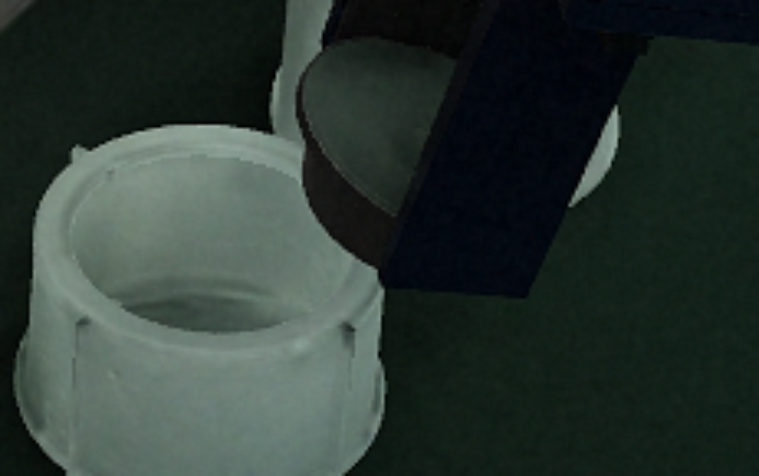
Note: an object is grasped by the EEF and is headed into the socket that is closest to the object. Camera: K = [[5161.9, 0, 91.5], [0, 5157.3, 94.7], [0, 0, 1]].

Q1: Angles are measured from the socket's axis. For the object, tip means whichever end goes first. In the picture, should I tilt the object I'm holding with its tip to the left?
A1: No

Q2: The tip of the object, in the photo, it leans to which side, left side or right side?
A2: left

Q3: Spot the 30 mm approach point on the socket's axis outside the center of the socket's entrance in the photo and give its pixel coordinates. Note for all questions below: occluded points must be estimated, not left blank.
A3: (222, 105)

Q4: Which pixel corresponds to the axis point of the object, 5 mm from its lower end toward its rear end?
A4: (397, 198)

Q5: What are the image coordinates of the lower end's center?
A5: (385, 217)

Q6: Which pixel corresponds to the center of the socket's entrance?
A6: (211, 235)

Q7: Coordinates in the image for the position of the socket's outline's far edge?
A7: (221, 145)

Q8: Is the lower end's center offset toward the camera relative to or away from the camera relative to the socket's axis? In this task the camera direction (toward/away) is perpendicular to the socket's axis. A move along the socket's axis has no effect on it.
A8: Away

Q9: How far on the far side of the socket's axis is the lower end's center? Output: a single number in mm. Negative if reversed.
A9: 3

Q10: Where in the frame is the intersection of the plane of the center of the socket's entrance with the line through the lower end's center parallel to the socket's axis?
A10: (382, 240)

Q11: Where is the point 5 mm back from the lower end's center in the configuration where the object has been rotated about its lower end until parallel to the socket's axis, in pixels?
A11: (387, 196)

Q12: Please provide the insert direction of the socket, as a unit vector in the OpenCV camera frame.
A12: [-0.05, 0.77, 0.64]

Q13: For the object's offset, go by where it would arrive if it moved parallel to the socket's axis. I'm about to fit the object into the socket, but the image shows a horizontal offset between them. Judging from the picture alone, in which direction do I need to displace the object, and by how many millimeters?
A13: Left, 30 mm.

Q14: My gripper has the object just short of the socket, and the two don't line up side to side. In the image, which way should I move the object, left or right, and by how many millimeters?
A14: Left, 30 mm

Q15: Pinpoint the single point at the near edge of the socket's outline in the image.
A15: (200, 330)

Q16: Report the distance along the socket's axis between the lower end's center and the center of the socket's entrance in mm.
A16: 5 mm

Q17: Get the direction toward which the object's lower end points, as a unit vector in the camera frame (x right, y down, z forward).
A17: [-0.40, 0.70, 0.59]
